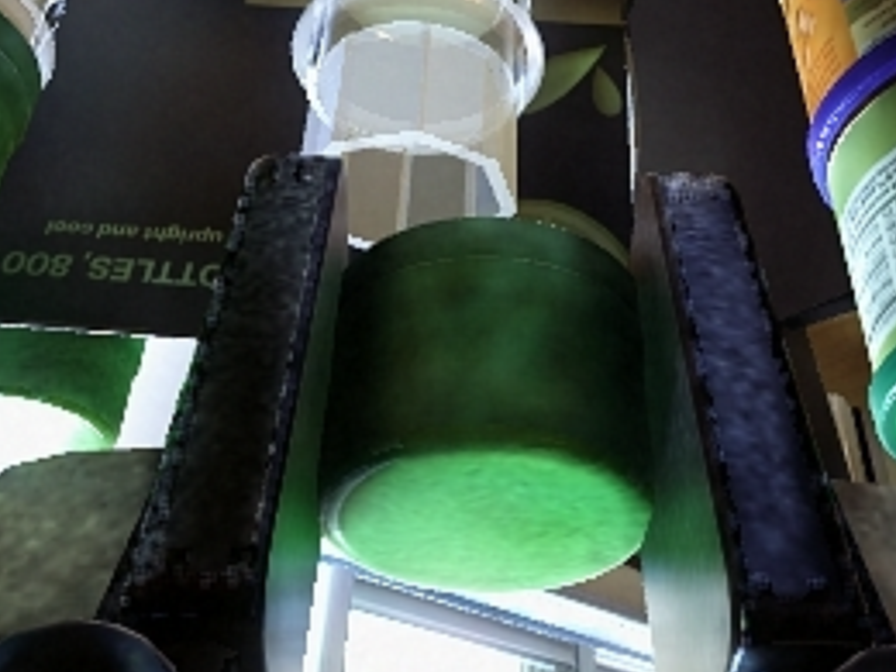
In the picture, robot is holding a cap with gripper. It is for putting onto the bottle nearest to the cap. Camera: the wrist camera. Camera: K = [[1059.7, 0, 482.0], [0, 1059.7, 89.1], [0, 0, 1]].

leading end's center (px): [487, 318]
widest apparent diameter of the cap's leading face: 314 px
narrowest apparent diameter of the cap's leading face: 188 px
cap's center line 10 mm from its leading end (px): [485, 428]
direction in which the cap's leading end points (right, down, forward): [0.02, -0.67, 0.74]
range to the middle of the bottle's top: 10.0 cm
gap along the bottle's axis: 14.4 mm
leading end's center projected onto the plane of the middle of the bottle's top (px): [490, 177]
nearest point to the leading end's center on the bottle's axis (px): [395, 338]
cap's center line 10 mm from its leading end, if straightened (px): [484, 435]

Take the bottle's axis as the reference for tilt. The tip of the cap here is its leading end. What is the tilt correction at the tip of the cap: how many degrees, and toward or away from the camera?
6° toward the camera

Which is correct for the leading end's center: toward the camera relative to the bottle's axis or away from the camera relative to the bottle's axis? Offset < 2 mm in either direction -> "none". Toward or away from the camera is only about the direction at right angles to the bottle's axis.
toward

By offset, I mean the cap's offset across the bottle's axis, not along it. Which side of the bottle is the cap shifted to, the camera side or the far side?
The camera side, 4.2 mm.

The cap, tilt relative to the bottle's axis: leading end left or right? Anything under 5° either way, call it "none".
none
